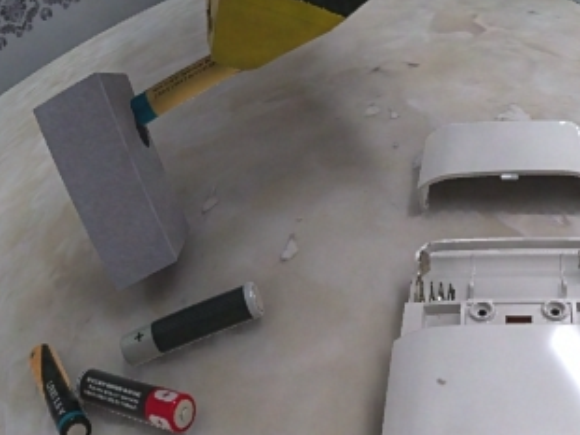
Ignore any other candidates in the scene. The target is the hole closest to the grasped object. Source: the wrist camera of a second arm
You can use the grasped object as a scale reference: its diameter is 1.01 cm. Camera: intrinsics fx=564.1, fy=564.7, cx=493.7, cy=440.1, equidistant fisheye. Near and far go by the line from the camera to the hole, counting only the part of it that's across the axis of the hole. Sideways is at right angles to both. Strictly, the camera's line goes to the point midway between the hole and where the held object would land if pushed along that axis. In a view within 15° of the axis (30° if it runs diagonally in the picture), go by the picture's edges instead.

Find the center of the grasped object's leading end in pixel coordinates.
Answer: (135, 113)

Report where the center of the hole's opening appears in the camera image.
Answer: (141, 131)

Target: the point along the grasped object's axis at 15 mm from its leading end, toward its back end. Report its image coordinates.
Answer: (177, 88)

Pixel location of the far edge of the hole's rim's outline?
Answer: (145, 129)

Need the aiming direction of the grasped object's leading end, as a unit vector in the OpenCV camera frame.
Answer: [-0.90, 0.43, -0.07]

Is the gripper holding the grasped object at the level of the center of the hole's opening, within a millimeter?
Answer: Yes

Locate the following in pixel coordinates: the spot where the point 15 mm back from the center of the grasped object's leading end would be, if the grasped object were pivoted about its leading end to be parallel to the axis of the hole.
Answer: (179, 92)

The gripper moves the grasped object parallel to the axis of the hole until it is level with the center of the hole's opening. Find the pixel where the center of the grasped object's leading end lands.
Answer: (133, 114)

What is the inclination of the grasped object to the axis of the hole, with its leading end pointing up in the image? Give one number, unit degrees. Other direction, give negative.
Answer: -5.0

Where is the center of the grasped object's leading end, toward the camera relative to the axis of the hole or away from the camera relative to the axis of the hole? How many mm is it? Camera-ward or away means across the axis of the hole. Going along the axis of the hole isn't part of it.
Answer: Hard to tell from this view: somewhere between 9.0 mm toward and 3.0 mm away. I'd look again from closer, or from another side.

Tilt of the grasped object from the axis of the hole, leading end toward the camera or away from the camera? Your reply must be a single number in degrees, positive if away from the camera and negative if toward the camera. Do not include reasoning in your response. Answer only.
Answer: 1.8

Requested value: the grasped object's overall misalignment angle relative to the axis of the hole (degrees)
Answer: 5.3
